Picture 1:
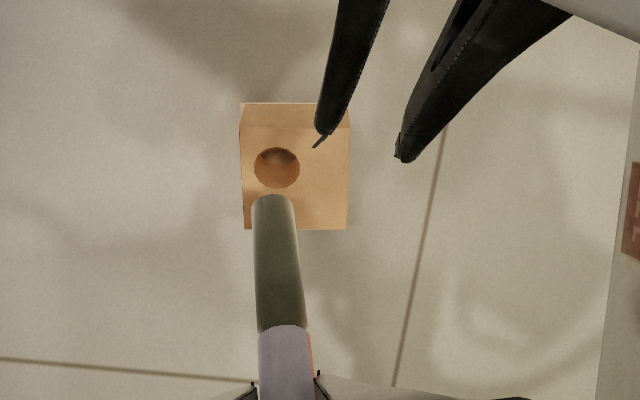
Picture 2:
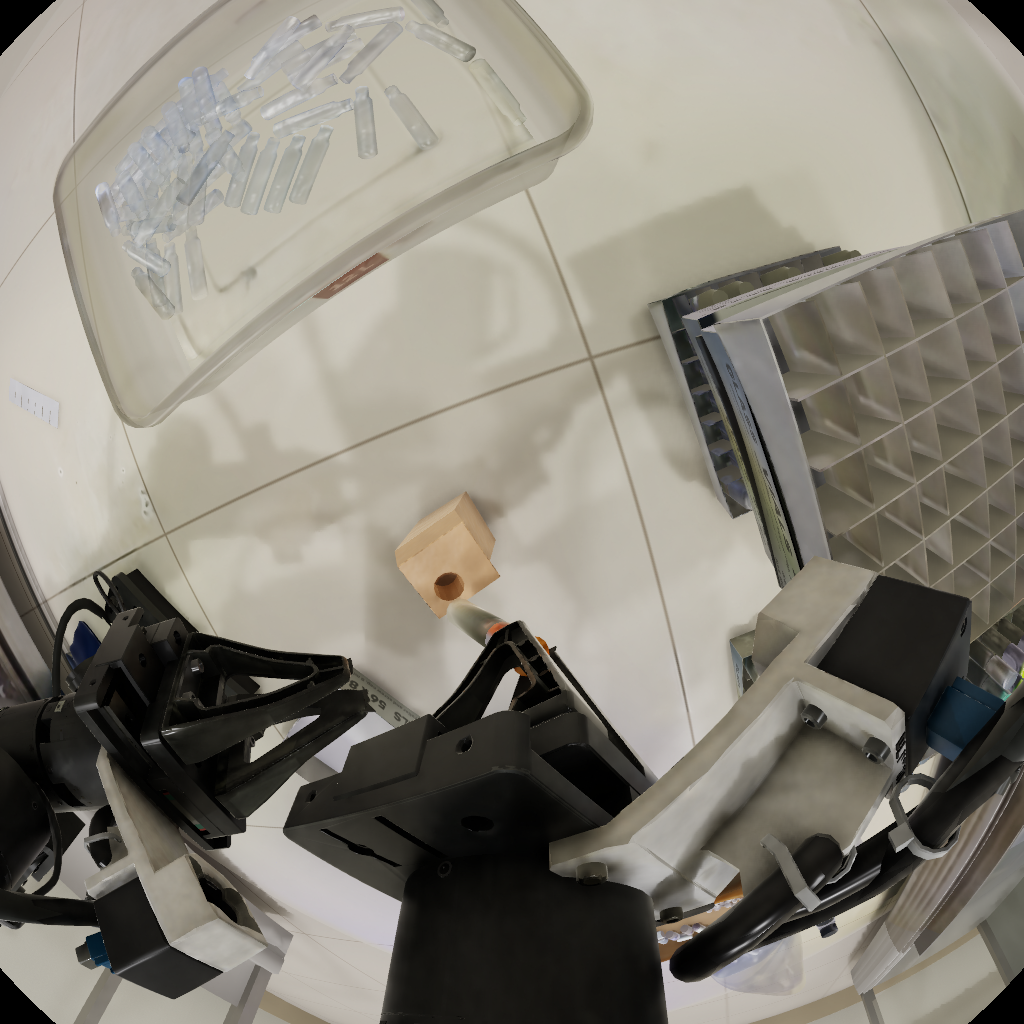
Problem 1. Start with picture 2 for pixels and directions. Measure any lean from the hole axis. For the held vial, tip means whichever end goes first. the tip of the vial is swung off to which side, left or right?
left

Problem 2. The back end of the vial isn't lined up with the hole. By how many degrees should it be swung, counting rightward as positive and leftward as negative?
-13°

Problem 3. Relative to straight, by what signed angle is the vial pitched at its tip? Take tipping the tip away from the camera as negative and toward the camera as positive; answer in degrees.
-9°

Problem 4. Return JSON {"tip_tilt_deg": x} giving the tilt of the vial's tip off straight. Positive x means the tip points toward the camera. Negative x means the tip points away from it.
{"tip_tilt_deg": -9}
